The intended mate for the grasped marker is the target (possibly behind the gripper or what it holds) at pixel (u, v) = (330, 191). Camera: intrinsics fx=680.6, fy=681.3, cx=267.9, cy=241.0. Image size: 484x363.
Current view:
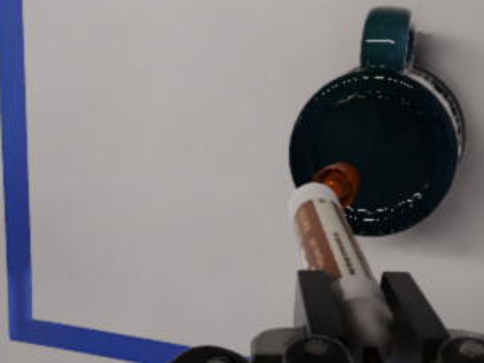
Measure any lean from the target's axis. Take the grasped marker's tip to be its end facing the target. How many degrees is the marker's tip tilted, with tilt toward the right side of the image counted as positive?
-18°
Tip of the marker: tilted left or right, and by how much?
Left by 18°
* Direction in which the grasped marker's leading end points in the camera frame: [-0.06, -0.36, 0.93]
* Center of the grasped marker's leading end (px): (313,206)
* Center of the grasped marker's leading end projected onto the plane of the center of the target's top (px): (326,192)
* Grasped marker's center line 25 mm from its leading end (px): (322,230)
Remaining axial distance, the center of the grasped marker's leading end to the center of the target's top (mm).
Unclear when looking along the axis: roughly 21 to 50 mm. A look from the side would settle it.
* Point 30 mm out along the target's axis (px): (316,207)
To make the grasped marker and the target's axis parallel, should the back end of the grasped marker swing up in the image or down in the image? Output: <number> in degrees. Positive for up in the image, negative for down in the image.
6
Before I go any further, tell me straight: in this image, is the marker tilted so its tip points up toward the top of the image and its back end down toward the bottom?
Yes
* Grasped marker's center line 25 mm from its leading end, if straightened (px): (298,222)
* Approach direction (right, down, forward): [0.26, -0.26, 0.93]
